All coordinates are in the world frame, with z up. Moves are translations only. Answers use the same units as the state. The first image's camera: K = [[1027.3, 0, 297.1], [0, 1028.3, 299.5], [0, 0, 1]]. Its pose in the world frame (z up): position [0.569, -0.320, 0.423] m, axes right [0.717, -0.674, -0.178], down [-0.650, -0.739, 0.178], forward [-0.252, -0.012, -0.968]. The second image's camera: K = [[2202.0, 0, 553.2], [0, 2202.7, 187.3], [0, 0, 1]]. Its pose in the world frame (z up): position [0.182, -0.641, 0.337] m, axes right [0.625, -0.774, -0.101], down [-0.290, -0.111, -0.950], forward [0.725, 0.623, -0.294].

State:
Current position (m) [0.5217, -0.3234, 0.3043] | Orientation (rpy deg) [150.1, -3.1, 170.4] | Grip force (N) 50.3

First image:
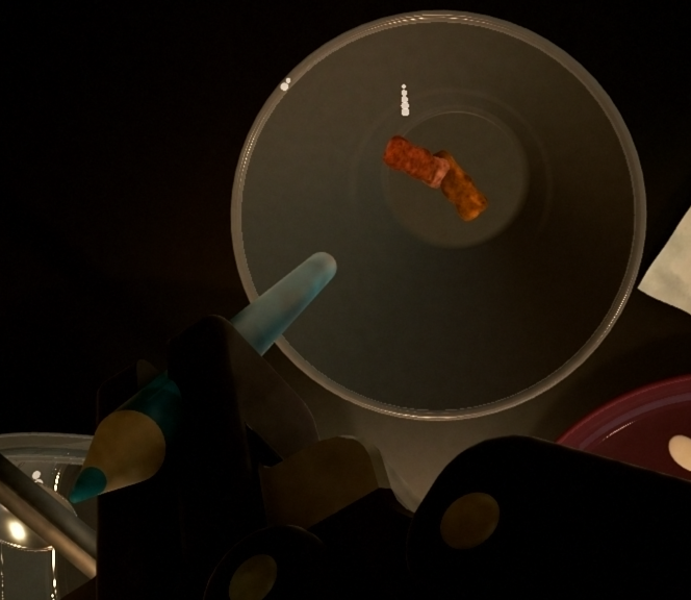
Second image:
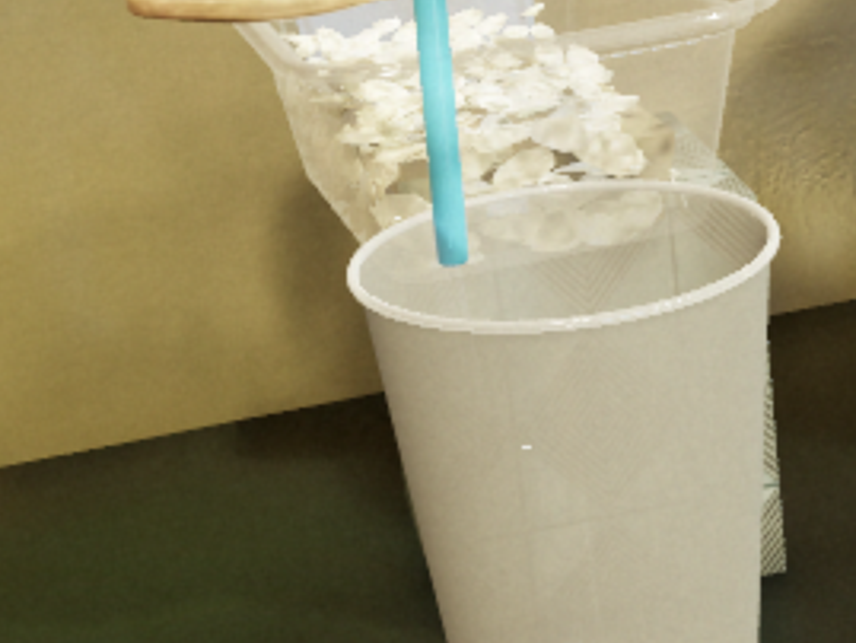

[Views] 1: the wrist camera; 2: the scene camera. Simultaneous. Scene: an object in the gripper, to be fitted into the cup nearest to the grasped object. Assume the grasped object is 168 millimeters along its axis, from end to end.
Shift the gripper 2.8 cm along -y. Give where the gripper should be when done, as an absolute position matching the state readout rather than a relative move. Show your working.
Now at [0.5217, -0.3234, 0.3043]
Move by [0.0000, -0.0280, 0.0000]
x: 0.5217 + 0.0000 = 0.5217
y: -0.3234 - 0.0280 = -0.3514
z: 0.3043 + 0.0000 = 0.3043
So: [0.5217, -0.3514, 0.3043]
